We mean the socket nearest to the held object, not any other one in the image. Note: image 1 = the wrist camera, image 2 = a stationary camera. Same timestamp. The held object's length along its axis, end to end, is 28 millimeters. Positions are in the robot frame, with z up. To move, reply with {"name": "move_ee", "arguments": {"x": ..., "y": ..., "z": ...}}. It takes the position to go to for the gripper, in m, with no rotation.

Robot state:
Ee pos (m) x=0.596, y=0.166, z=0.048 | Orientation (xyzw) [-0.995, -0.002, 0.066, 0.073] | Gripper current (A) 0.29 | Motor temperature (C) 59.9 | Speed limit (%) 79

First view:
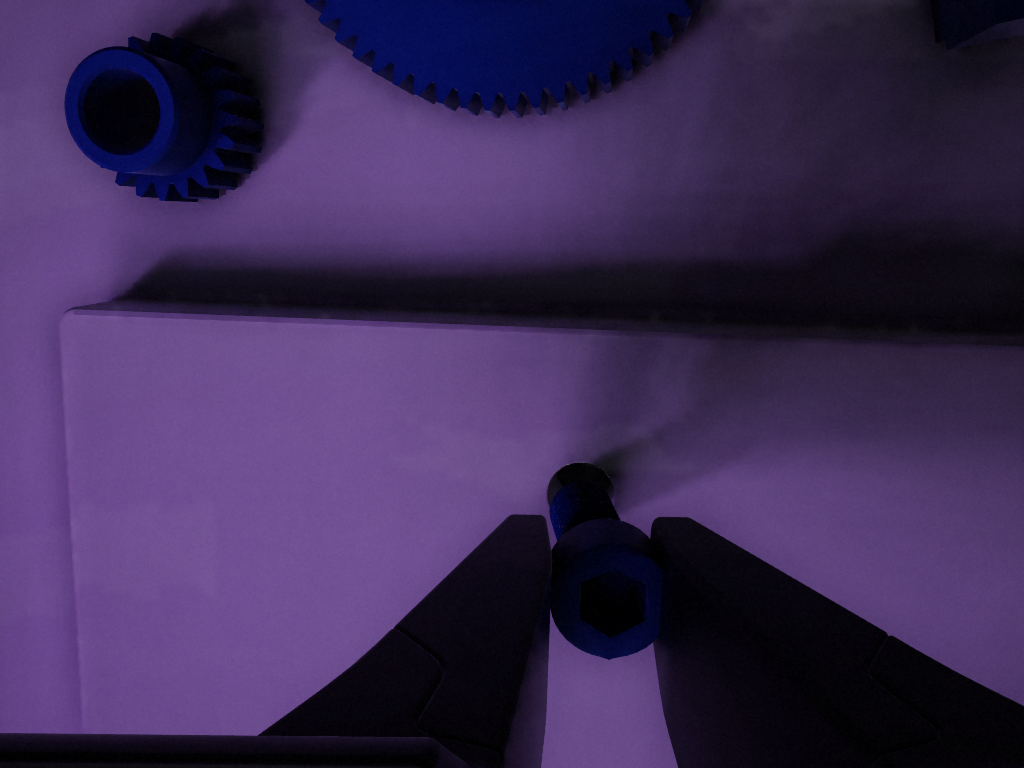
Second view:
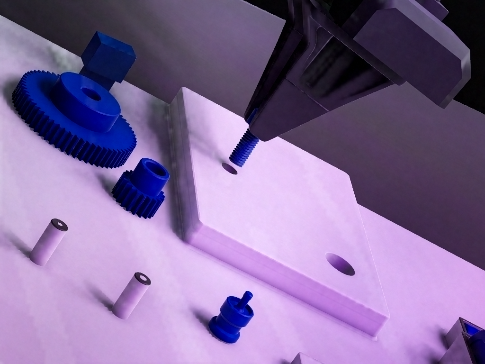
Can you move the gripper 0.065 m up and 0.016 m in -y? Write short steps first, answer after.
Now at x=0.596, y=0.166, z=0.048
Move by x=0.000, y=-0.016, z=0.065
x: 0.596 + 0.000 = 0.596
y: 0.166 - 0.016 = 0.150
z: 0.048 + 0.065 = 0.113
Answer: {"name": "move_ee", "arguments": {"x": 0.596, "y": 0.150, "z": 0.113}}
